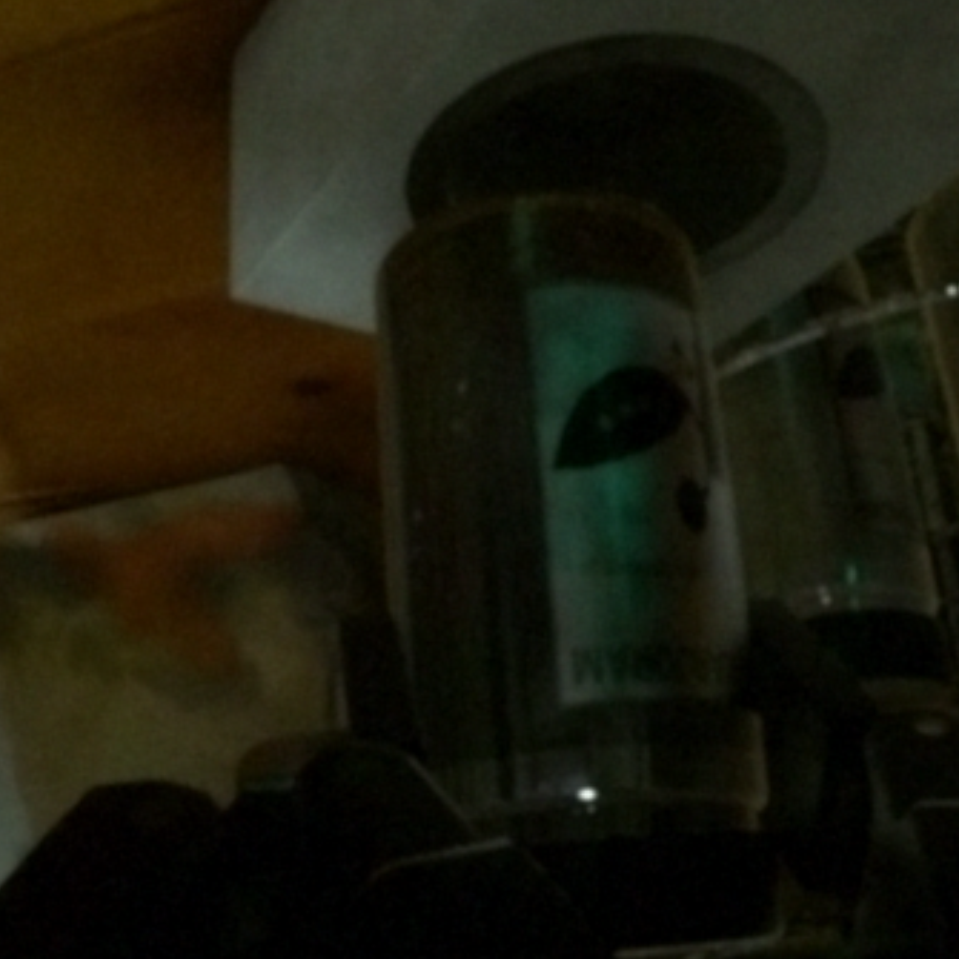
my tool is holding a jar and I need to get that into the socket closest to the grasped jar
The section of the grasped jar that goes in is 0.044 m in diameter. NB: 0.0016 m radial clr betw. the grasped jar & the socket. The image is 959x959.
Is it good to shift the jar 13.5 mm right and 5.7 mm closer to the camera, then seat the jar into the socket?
Not yet. Tilt the jar's rear end 4° closer to the camera, pivoting on its leading end. Then make that move, and push it straight in.

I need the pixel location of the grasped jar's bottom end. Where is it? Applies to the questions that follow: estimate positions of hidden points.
[532, 268]

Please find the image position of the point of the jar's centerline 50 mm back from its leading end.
[568, 624]

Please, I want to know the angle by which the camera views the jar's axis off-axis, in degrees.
61°

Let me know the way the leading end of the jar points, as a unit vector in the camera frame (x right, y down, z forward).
[-0.04, -0.93, 0.35]

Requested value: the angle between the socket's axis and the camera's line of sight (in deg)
53°

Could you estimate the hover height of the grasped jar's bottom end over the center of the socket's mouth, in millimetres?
8.4 mm

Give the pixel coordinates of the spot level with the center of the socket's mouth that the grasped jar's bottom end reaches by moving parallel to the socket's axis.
[526, 218]

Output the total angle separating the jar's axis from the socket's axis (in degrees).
4°
